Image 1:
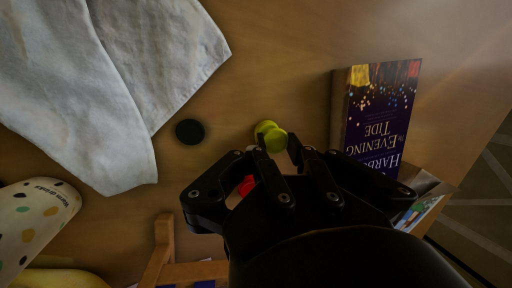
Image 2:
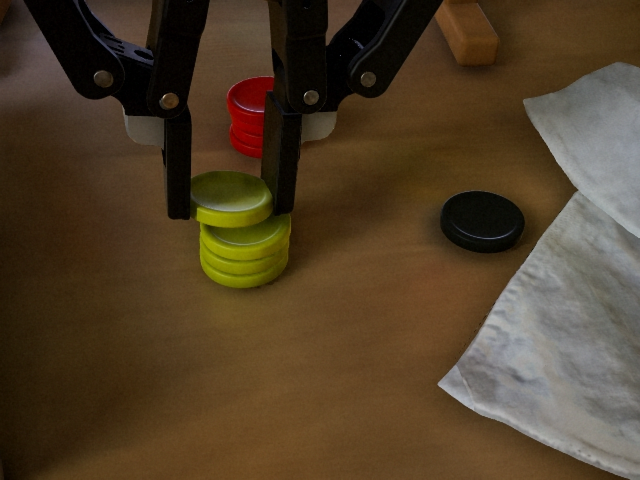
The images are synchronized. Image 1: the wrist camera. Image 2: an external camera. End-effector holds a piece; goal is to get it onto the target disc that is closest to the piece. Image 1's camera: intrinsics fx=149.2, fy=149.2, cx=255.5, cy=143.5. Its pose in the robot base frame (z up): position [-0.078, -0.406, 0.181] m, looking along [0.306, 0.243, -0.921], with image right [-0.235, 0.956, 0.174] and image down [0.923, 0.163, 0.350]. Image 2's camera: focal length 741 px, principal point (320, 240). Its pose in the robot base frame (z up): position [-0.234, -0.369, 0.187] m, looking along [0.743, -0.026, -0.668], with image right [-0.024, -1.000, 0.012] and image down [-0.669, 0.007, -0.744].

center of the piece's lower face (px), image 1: (274, 140)
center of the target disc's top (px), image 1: (268, 137)
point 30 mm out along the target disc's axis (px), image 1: (276, 146)
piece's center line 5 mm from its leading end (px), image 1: (275, 142)
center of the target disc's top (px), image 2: (245, 219)
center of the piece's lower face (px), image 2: (227, 205)
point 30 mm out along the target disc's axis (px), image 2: (240, 148)
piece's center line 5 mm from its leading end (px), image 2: (228, 192)
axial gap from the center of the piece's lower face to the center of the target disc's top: 5.9 mm
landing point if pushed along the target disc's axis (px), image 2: (228, 218)
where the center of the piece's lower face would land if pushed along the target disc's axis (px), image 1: (273, 138)
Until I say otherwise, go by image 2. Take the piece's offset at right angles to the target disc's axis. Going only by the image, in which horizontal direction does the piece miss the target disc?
Leftward
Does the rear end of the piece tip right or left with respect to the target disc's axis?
right
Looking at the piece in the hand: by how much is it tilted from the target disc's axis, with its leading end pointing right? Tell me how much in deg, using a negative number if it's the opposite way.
-6.7
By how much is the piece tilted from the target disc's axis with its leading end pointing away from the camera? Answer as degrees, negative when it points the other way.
-8.9
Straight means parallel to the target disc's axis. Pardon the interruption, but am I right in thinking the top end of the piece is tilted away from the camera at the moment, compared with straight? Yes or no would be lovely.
Yes
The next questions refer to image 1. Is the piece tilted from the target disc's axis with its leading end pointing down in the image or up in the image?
up
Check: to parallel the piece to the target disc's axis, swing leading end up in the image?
no
